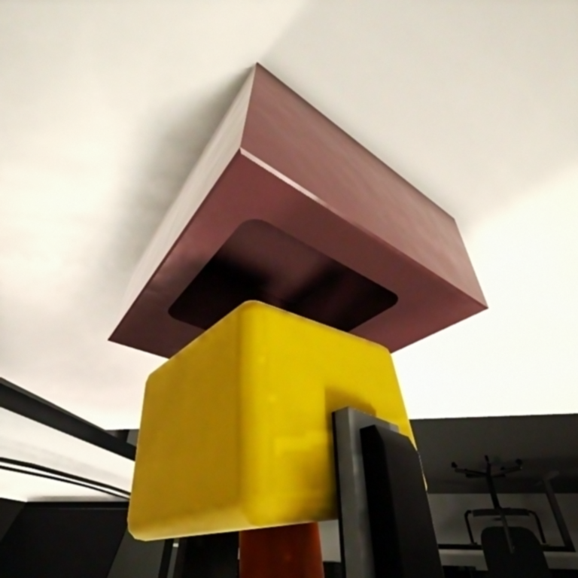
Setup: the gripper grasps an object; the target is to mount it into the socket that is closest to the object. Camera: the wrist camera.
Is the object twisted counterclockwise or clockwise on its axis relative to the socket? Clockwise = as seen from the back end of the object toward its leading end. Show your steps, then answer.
Across its leading end, its midline runs from (191, 338) to (325, 371)
Matched to the socket, that would run from (188, 341) to (329, 369)
So it's rolled about 5° clockwise
Answer: Clockwise

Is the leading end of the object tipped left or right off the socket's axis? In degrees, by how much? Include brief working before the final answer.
Leading end at (268, 357)
50 mm back along its center line: (277, 506)
If it were straight, that would be at (257, 506)
The difference has a component of 19.7 px right
At about 3.25 px/mm, that's 19.7 / 3.25 = 6.1 mm
Its back end leans asin(6.1 / 50) = 7° that way, so its leading end points left
Answer: Left, 7°

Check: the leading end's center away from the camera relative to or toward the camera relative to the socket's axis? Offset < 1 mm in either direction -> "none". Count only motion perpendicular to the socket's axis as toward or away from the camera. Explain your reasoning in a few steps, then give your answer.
Leading end at (268, 357), socket at (278, 307)
Gap along the axis ≈ 21.5 mm
Pushed straight in, it lands at (271, 311)
Its miss has a component of 4.5 px away from the camera
Scale that way ≈ 1.34 px/mm
Offset = 4.5 / 1.34 = 3.4 mm
Answer: Away

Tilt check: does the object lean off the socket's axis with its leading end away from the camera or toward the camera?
Toward

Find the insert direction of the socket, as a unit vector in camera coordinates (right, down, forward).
[0.03, -0.79, 0.61]

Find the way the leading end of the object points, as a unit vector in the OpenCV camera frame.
[-0.09, -0.83, 0.55]

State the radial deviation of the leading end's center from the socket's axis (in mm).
4.6 mm
